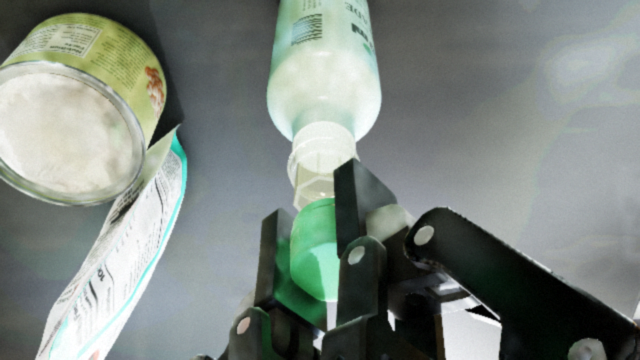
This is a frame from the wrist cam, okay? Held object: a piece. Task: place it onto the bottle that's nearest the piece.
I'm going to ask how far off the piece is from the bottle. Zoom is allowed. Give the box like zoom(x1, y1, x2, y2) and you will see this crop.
zoom(260, 120, 440, 300)
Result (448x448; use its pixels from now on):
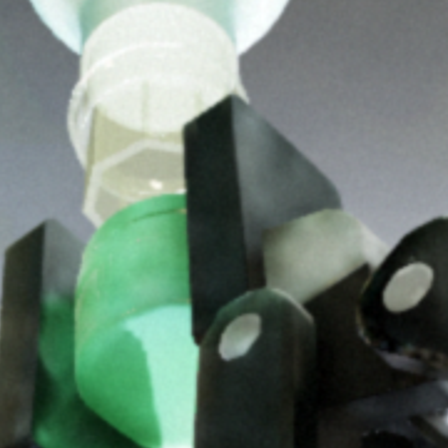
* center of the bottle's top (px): (159, 200)
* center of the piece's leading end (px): (183, 272)
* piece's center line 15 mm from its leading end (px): (185, 359)
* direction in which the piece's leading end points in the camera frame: [0.00, -0.60, 0.80]
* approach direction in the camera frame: [0.00, -0.60, 0.80]
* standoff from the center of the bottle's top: 19.5 mm
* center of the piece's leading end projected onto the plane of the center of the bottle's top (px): (181, 173)
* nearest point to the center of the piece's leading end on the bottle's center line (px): (159, 299)

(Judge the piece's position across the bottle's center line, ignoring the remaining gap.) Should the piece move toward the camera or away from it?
away

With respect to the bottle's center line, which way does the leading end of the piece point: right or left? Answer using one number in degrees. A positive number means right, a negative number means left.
0
